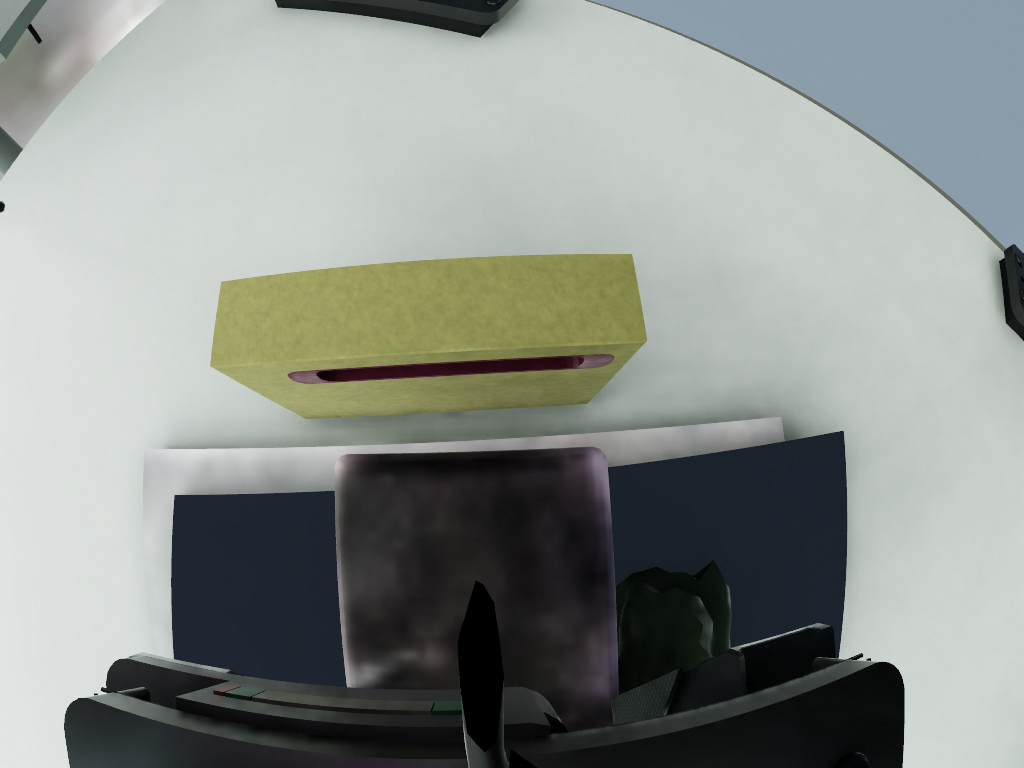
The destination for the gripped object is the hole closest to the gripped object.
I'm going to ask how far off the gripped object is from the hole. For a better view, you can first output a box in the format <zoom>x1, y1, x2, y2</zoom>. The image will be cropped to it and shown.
<zoom>230, 180, 720, 670</zoom>
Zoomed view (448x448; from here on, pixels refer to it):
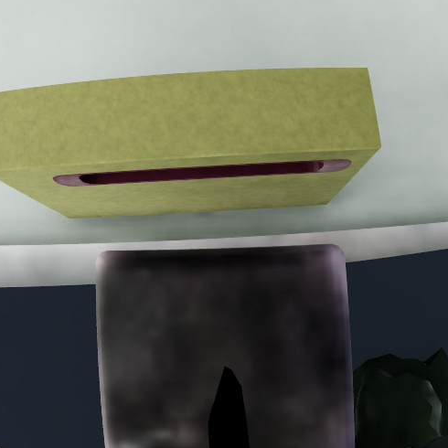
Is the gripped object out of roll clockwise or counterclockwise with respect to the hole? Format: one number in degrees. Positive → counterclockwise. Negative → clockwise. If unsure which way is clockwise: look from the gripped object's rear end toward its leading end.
-2
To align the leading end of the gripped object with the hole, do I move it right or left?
left
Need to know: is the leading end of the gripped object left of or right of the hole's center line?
right
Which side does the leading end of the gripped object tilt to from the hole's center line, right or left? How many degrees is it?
1 degree right
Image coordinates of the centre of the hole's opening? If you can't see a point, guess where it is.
[199, 173]
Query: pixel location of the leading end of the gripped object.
[219, 248]
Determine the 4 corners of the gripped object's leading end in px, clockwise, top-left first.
[96, 249], [342, 241], [335, 244], [103, 252]
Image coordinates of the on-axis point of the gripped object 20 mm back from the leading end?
[222, 314]
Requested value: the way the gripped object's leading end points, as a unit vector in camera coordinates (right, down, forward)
[-0.05, -0.97, 0.25]
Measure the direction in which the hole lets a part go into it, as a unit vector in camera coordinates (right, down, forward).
[-0.07, -0.97, 0.25]
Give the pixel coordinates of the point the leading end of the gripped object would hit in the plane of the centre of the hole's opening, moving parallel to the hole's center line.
[215, 172]
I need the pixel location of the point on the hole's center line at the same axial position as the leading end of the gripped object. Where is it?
[203, 249]
